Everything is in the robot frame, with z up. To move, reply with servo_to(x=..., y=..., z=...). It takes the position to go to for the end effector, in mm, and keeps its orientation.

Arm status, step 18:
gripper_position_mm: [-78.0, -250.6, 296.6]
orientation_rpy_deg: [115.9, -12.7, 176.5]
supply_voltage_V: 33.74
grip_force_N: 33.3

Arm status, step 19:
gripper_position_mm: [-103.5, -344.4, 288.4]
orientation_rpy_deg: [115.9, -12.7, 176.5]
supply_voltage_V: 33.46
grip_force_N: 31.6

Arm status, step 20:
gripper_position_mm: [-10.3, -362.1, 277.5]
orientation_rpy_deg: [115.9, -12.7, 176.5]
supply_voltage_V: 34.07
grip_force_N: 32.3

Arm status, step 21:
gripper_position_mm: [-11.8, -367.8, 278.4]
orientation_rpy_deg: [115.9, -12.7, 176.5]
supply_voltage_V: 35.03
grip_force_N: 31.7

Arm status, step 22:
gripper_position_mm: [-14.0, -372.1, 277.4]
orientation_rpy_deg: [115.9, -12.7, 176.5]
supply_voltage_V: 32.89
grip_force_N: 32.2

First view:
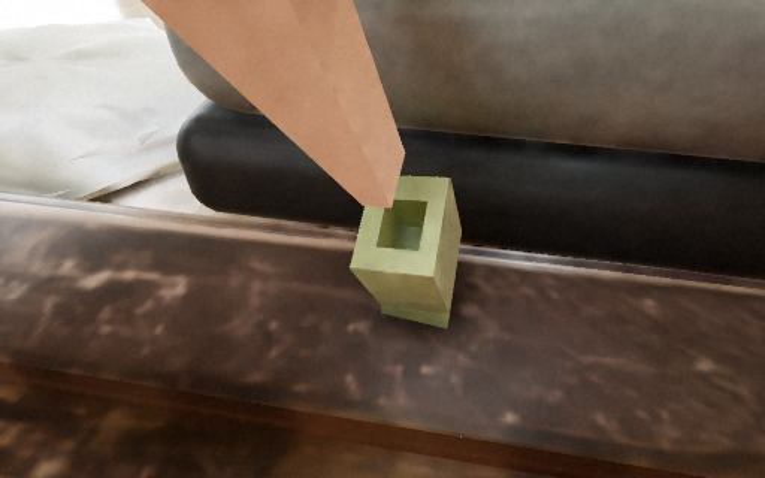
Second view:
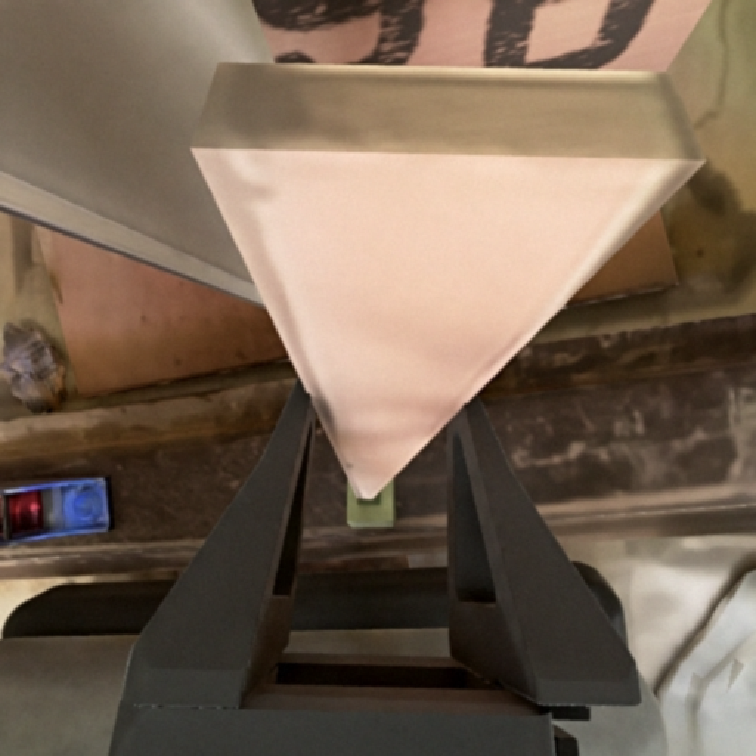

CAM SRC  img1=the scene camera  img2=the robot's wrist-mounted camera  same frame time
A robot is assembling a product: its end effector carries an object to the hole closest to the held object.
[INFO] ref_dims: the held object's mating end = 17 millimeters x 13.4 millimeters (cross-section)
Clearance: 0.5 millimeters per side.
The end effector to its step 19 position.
servo_to(x=-103.5, y=-344.4, z=288.4)
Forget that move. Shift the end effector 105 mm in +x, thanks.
servo_to(x=91.0, y=-372.1, z=277.4)
